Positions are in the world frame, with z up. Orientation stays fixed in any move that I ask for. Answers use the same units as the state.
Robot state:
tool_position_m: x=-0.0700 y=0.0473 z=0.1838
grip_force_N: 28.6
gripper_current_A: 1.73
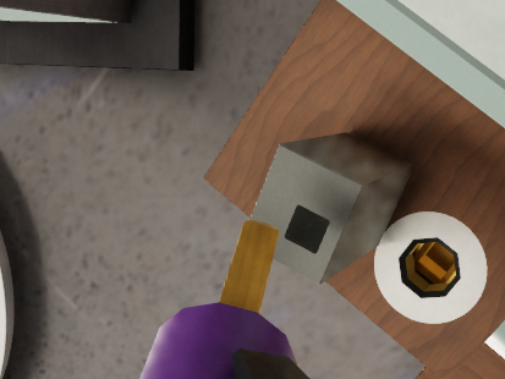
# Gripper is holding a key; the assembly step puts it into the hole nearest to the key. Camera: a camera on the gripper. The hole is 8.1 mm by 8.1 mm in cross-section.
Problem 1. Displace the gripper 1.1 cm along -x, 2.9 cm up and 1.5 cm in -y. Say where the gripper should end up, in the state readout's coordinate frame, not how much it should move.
x=-0.0810 y=0.0323 z=0.2128
